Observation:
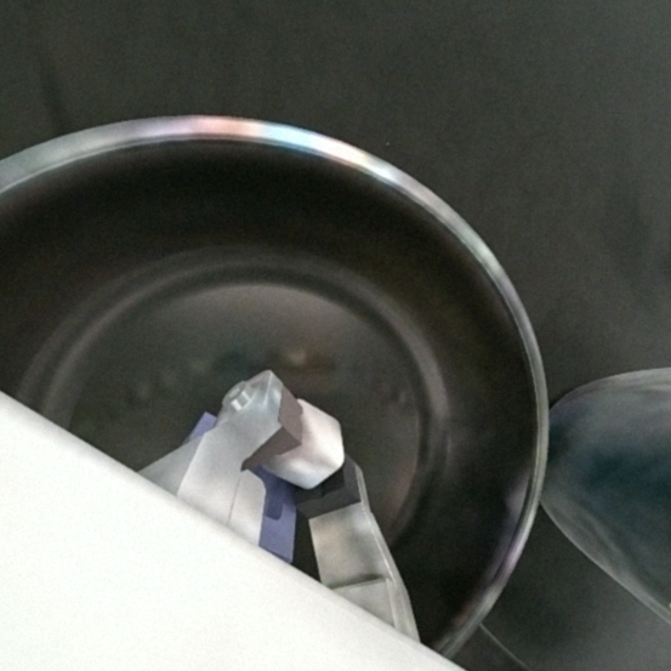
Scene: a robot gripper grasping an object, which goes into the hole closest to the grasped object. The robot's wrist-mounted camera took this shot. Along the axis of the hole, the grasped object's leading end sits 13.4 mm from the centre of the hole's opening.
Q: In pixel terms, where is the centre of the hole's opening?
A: x=260, y=483
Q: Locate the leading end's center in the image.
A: x=285, y=458
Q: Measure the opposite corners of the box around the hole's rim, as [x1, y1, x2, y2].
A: [227, 449, 286, 522]
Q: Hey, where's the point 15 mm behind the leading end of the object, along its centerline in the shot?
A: x=314, y=432
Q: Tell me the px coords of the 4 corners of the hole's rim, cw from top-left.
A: x=243, y=449, x=286, y=472, x=280, y=522, x=227, y=498
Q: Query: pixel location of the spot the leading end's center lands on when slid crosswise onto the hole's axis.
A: x=283, y=462
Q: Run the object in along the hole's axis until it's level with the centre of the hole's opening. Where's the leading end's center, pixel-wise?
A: x=263, y=479
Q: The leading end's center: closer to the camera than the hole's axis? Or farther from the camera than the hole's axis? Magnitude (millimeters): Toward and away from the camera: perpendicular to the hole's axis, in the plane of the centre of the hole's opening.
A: Farther, 2.2 mm
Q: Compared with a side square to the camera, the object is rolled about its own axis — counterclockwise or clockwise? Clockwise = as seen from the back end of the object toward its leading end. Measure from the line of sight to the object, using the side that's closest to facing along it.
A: Counterclockwise
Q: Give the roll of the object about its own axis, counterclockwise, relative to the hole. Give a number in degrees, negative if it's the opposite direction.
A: 3
